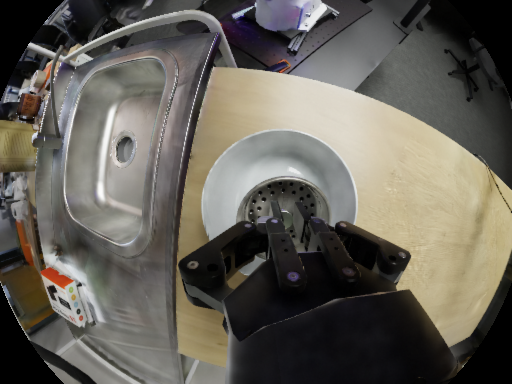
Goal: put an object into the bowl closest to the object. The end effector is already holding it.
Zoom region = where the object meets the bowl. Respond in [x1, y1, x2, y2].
[140, 90, 400, 350]
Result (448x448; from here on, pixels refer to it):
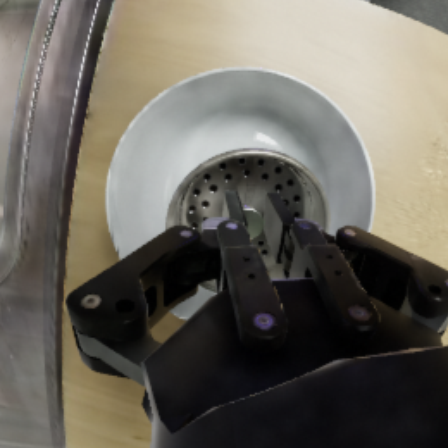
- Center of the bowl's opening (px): (242, 208)
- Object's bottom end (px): (245, 211)
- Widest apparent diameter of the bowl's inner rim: 263 px
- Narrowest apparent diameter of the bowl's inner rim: 257 px
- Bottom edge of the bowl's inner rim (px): (238, 329)
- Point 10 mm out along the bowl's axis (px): (243, 211)
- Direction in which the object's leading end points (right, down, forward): [0.04, -0.33, 0.94]

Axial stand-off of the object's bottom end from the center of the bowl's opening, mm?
Hard to tell when looking along the axis: probably 13 to 34 mm. A look from the side would help.
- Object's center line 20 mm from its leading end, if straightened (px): (247, 219)
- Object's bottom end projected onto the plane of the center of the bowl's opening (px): (243, 203)

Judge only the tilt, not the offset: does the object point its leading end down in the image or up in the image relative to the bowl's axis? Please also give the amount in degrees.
Up, 14 degrees

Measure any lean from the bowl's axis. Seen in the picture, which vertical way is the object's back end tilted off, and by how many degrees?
Down, 14°

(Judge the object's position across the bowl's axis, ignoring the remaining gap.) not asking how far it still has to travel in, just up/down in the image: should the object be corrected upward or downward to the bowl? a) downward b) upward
a
